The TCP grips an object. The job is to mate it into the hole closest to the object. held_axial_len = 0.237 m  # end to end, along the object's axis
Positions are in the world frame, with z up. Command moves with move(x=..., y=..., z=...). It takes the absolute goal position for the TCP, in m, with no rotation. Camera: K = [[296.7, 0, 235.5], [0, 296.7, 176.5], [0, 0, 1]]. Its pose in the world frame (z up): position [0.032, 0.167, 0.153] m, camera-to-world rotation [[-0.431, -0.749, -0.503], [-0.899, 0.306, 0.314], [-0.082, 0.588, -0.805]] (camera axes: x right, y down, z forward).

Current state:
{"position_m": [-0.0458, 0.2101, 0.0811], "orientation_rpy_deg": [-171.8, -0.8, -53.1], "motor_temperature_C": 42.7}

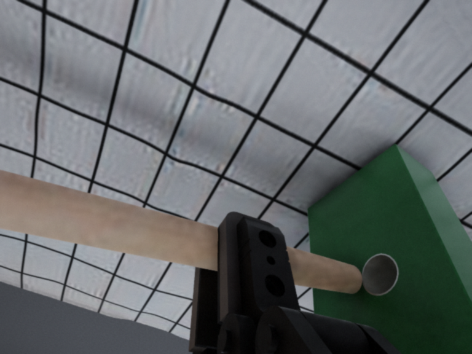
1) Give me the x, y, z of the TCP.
[-0.0458, 0.2101, 0.0811]

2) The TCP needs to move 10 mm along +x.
move(x=-0.0358, y=0.2101, z=0.0811)
